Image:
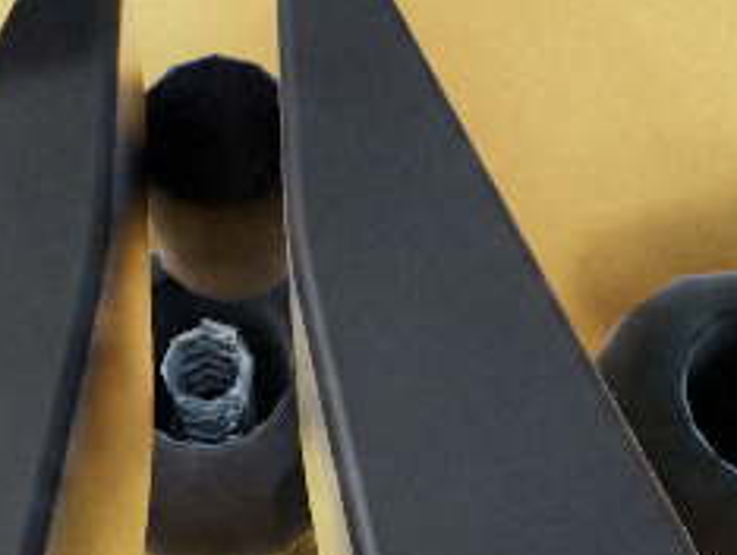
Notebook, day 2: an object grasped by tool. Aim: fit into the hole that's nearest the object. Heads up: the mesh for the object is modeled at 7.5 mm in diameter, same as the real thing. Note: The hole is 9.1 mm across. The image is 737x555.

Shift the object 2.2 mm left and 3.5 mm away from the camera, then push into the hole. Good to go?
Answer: Not yet. That move goes the wrong way. Shift the object 2.2 mm left and 3.5 mm toward the camera. Then guide it straight in.
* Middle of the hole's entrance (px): [205, 357]
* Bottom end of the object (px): [230, 231]
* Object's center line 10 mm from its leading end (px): [218, 150]
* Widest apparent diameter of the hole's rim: 172 px
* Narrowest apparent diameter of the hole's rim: 167 px
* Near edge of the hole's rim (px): [216, 444]
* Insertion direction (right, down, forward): [0.09, 0.53, 0.84]
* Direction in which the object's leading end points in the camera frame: [0.10, 0.52, 0.85]
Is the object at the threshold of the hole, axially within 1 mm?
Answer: No
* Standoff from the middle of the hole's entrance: 8.2 mm
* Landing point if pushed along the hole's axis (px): [236, 289]
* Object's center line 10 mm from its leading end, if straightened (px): [221, 148]
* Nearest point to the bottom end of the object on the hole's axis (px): [196, 303]
